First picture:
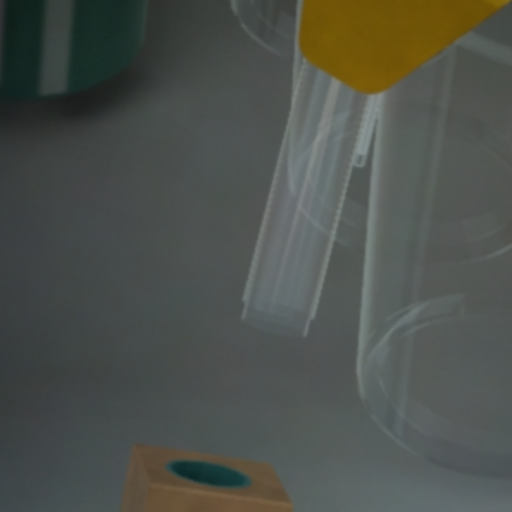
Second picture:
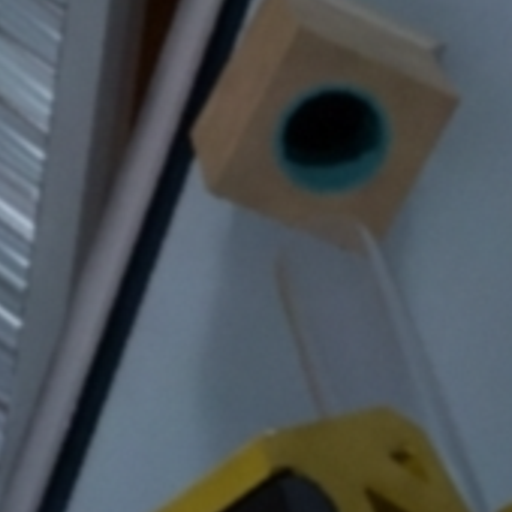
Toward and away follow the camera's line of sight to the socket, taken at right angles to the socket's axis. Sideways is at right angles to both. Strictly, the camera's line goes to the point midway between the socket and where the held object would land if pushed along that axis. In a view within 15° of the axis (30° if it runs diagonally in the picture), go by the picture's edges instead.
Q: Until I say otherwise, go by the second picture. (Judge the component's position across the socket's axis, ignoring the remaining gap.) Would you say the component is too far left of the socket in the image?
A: Yes

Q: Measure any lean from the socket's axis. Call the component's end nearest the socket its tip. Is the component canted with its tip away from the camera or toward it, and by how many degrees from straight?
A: Tip toward the camera, 4°

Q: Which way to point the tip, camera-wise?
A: Away from the camera.
